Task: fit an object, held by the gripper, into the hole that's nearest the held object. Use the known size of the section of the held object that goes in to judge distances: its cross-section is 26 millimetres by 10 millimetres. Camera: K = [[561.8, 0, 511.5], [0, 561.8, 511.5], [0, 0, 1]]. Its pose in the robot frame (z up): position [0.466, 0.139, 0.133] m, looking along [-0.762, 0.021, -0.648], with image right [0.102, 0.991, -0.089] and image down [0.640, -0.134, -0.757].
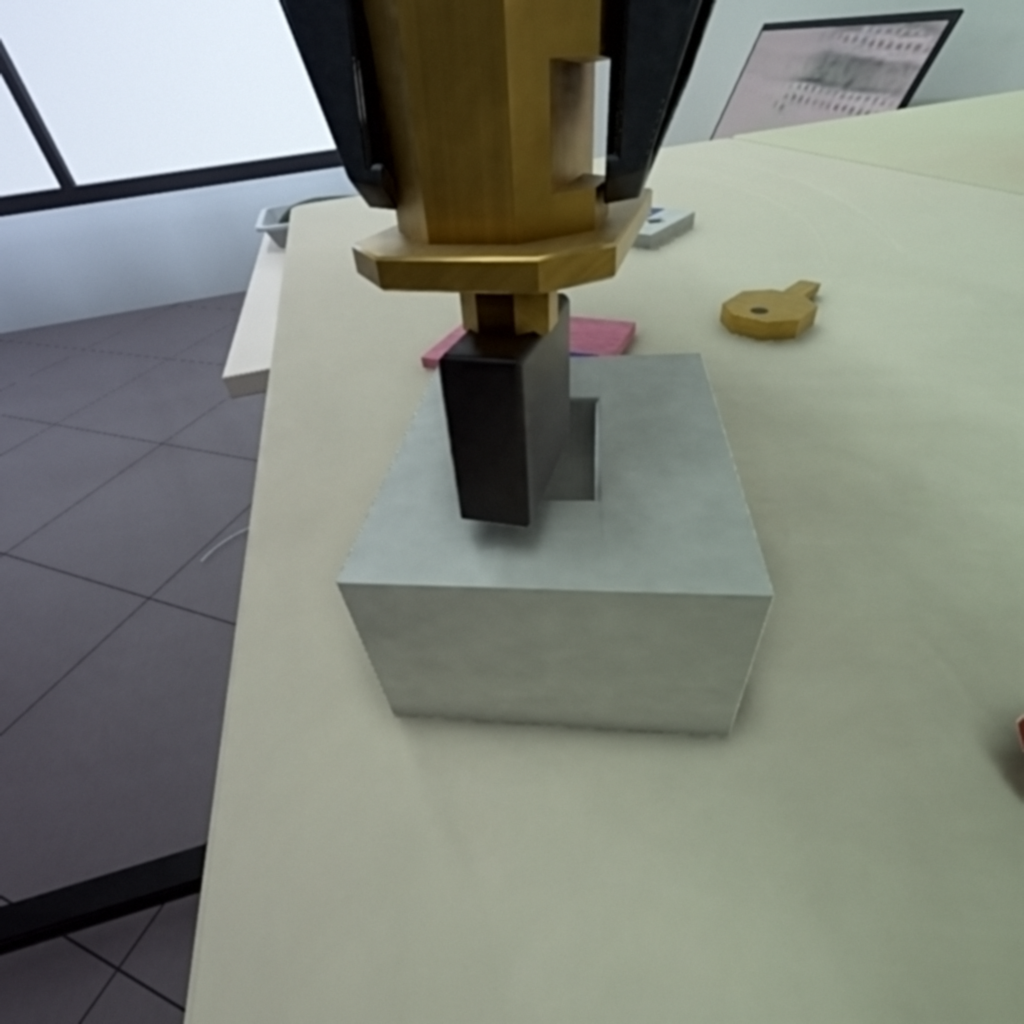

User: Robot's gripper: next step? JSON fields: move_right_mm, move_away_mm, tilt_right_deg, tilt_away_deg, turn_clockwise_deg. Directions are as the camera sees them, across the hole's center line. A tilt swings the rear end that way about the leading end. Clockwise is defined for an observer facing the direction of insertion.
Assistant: {"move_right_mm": 6.3, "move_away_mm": 13.8, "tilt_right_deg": -2, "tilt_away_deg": -4, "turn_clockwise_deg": -10}

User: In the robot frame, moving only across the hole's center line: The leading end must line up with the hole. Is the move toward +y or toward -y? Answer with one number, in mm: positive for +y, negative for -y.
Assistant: +7.6

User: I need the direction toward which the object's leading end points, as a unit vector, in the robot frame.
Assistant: [0.07, -0.04, -1.00]

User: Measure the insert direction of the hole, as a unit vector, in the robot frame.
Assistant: [0.00, 0.00, -1.00]

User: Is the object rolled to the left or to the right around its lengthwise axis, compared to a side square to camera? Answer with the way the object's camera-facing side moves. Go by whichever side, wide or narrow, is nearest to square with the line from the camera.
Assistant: Left

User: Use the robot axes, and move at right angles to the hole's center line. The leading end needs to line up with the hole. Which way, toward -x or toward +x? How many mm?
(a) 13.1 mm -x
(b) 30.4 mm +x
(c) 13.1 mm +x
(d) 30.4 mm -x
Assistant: a

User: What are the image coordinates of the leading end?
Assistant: (519, 475)

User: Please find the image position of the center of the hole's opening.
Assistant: (557, 442)

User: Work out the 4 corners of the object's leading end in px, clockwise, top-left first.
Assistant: (512, 431), (570, 436), (529, 533), (456, 523)

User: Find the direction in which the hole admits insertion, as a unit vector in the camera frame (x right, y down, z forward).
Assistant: [0.09, 0.76, 0.65]

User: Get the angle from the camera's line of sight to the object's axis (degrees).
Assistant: 57

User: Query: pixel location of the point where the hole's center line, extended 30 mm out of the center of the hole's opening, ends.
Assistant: (549, 258)

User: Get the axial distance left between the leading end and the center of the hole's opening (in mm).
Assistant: 3.9

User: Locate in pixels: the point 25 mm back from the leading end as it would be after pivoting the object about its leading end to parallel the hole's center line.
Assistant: (503, 308)

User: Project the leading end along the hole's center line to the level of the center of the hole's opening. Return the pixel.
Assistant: (521, 496)
